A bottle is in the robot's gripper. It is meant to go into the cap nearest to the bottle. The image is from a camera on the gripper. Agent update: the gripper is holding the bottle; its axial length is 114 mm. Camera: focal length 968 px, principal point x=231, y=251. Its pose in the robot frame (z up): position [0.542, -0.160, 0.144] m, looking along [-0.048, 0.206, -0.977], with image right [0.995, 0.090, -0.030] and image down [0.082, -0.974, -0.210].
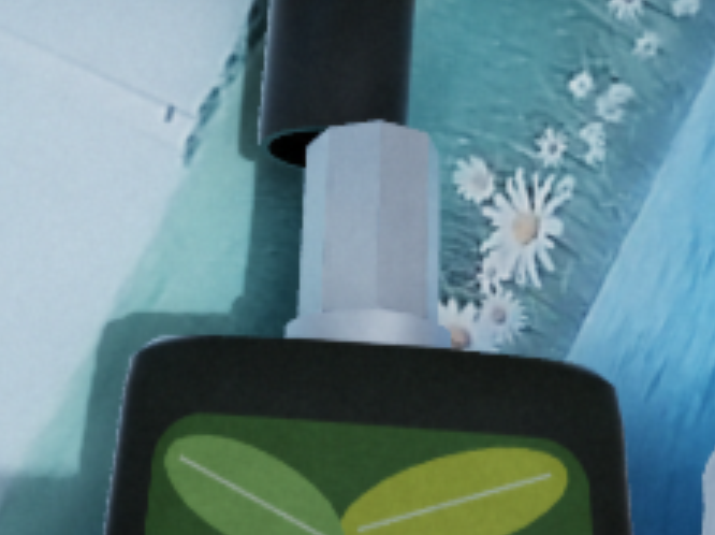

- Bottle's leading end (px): x=372, y=151
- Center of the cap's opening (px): x=331, y=152
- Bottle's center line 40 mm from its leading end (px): x=362, y=471
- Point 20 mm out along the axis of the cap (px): x=321, y=290
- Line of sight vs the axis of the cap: 72°
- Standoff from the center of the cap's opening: 4.0 mm
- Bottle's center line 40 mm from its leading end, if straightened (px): x=352, y=473
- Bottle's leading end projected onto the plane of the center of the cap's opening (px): x=374, y=121

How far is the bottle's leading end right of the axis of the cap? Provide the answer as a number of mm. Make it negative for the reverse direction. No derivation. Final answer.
5.5

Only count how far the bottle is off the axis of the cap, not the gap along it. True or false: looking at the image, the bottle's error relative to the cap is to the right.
True

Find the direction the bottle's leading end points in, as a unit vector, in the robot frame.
[-0.02, 0.99, -0.13]

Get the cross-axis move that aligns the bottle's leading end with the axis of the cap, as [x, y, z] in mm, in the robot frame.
[-4.6, 0.0, -14.0]

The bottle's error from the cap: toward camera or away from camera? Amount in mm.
Toward camera, 13.6 mm.

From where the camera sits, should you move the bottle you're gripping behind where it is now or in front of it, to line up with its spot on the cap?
Behind

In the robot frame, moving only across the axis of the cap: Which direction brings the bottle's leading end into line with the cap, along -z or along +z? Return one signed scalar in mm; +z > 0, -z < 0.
-14.0

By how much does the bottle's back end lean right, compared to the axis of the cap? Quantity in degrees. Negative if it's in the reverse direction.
1

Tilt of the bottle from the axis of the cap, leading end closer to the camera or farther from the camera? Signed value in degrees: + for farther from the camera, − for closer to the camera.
8
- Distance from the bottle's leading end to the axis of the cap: 14.7 mm
